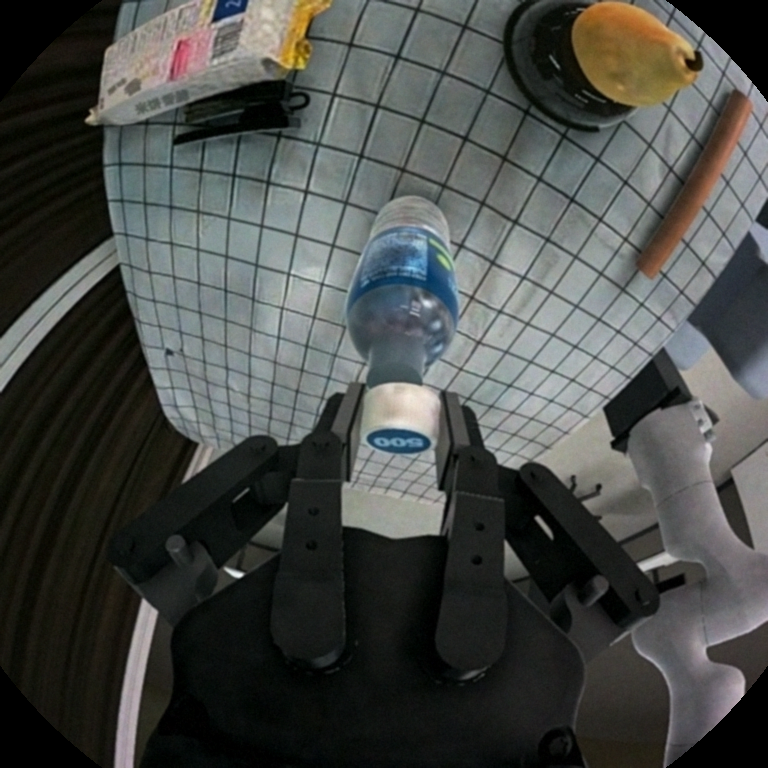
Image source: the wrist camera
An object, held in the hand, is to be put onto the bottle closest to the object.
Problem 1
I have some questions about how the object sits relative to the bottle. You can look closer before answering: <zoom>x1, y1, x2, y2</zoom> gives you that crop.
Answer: <zoom>320, 290, 470, 440</zoom>
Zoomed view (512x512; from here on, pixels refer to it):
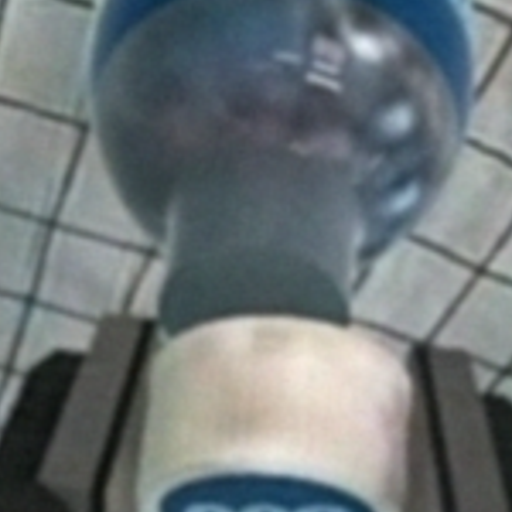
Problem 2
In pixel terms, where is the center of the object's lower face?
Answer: (279, 388)
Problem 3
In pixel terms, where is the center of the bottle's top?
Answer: (253, 317)
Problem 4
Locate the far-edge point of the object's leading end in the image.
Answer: (272, 446)
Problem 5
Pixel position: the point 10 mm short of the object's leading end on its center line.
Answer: (273, 463)
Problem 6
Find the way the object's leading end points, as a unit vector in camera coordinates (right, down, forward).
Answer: [0.10, -0.84, 0.54]
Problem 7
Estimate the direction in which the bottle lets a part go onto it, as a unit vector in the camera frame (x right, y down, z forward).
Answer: [0.10, -0.73, 0.67]
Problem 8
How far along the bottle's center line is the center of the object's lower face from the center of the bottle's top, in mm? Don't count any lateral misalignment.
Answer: 13.3 mm
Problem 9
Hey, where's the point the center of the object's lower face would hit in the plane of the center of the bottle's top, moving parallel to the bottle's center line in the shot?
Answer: (287, 307)
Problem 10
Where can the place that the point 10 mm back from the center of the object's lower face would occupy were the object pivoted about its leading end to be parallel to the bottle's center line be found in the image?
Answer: (273, 456)
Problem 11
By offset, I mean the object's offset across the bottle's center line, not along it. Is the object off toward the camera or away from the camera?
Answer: toward the camera
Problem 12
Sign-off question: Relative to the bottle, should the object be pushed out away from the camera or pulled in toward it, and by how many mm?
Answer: Out away from the camera, 2.5 mm
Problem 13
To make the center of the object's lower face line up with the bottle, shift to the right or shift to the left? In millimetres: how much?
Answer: 4.1 mm left
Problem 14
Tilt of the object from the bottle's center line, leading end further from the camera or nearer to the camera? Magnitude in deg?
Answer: 10° nearer
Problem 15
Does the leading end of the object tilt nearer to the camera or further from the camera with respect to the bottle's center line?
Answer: nearer
